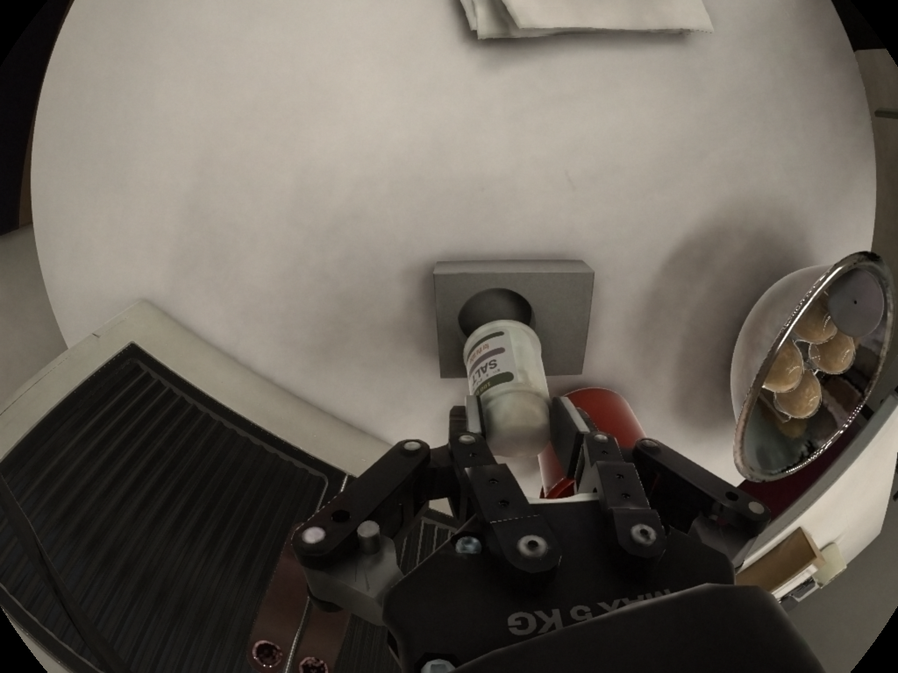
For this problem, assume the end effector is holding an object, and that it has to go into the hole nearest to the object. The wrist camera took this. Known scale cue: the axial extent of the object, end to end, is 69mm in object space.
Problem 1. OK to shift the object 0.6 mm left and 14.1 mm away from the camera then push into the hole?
No. That move goes the wrong way. Swing the object's tail end 8.5° toward the camera, pivoting on its leading end. Shift the object 0.6 mm left and 14.1 mm toward the camera. Then push it straight in.
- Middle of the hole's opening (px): (496, 325)
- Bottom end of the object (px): (502, 351)
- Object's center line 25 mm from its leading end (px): (507, 380)
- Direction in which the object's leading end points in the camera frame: [-0.01, -0.57, 0.82]
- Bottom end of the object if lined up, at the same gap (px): (497, 330)
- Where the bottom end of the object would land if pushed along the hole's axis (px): (501, 346)
